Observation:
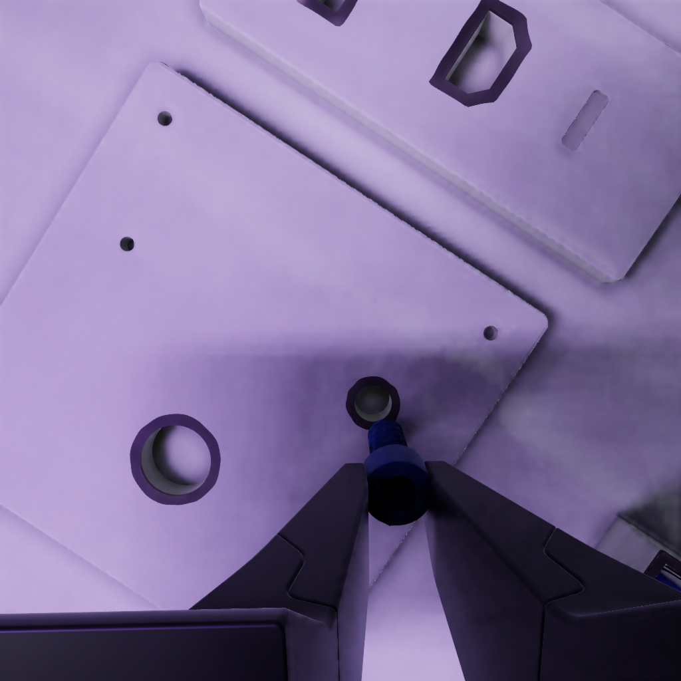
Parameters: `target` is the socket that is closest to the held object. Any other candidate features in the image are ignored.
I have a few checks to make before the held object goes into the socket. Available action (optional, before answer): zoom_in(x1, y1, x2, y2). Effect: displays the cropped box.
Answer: zoom_in(330, 350, 510, 530)
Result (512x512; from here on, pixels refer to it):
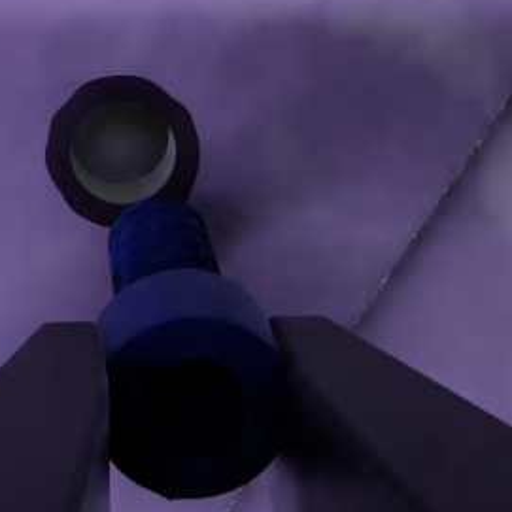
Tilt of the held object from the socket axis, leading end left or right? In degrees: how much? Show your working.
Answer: Leading end at (157, 241)
20 mm back along its center line: (181, 352)
If it were straight, that would be at (174, 308)
The difference has a component of 6.9 px right
At about 14.55 px/mm, that's 6.9 / 14.55 = 0.5 mm
Its back end leans asin(0.5 / 20) = 1° that way, so its leading end points left
Answer: 1 degree left
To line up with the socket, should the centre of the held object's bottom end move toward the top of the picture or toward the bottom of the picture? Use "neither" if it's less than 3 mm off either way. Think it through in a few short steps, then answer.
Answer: Leading end at (157, 241), socket at (122, 153)
Gap along the axis ≈ 1.8 mm
Pushed straight in, it lands at (156, 236)
Its miss has a component of 83.5 px toward the bottom of the picture
Scale that way ≈ 11.96 px/mm
Offset = 83.5 / 11.96 = 7.0 mm
Answer: Up
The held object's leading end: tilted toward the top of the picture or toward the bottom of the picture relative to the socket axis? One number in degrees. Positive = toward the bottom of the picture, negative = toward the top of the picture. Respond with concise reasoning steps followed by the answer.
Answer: Leading end at (157, 241)
20 mm back along its center line: (181, 352)
If it were straight, that would be at (174, 308)
The difference has a component of 45.3 px toward the bottom of the picture
At about 14.32 px/mm, that's 45.3 / 14.32 = 3.2 mm
Its back end leans asin(3.2 / 20) = 9° that way, so its leading end points toward the top of the picture
Answer: -9
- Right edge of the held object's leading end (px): (208, 241)
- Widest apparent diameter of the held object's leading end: 102 px
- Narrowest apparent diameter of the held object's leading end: 95 px
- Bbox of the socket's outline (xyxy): [69, 100, 176, 206]
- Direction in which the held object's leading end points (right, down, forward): [0.00, -0.21, 0.98]
